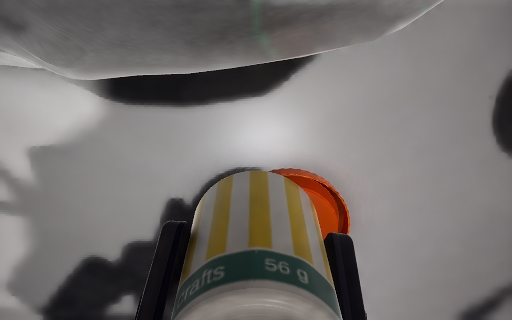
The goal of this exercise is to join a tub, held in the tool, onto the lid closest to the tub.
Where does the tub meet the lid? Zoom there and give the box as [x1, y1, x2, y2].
[60, 10, 370, 320]
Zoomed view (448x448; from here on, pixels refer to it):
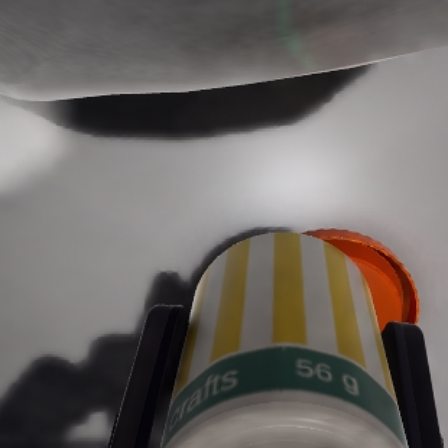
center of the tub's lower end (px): [282, 317]
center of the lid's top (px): [328, 321]
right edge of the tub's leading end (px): [373, 308]
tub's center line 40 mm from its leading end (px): [283, 442]
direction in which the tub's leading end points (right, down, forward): [0.00, -0.29, 0.96]
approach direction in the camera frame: [-0.02, -0.40, 0.92]
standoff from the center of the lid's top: 0.0072 m
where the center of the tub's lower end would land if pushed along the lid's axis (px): [282, 300]
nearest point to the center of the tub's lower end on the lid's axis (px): [331, 338]

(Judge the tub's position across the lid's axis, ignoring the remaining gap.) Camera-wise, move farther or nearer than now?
Farther

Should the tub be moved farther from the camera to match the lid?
Yes

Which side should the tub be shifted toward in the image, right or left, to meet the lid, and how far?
Right, 11.8 mm

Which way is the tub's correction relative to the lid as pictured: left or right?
Right

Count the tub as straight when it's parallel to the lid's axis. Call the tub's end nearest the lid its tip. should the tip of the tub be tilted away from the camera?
no
